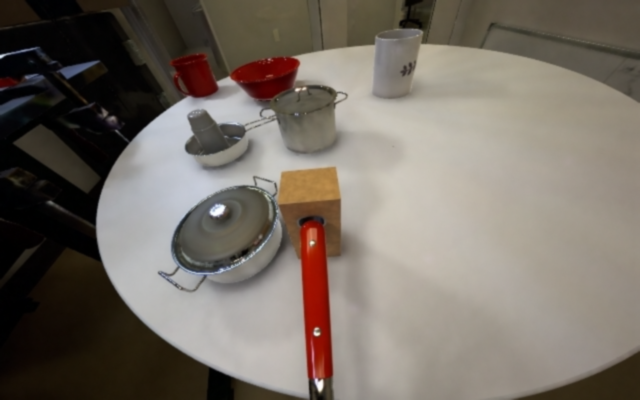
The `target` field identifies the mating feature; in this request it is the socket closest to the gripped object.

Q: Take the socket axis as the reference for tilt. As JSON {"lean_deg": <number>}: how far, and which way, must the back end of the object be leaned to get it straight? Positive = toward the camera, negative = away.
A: {"lean_deg": 14.2}
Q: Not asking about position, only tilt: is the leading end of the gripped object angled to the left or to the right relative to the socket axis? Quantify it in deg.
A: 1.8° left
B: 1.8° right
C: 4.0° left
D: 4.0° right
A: A
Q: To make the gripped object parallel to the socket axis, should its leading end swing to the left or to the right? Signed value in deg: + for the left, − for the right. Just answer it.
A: -1.8
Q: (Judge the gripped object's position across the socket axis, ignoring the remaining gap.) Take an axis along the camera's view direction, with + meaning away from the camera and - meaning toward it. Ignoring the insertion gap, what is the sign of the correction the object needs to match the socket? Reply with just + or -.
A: +
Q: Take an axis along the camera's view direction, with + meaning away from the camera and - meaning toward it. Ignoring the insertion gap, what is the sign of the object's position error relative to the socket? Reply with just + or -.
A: -
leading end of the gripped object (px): [311, 221]
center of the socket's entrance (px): [311, 222]
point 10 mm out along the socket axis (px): [311, 233]
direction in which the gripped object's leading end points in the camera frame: [-0.07, -0.88, 0.46]
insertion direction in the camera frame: [-0.05, -0.74, 0.67]
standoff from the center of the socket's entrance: 1.4 mm
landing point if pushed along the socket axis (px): [311, 219]
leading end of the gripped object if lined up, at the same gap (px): [311, 223]
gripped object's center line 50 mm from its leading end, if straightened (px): [313, 292]
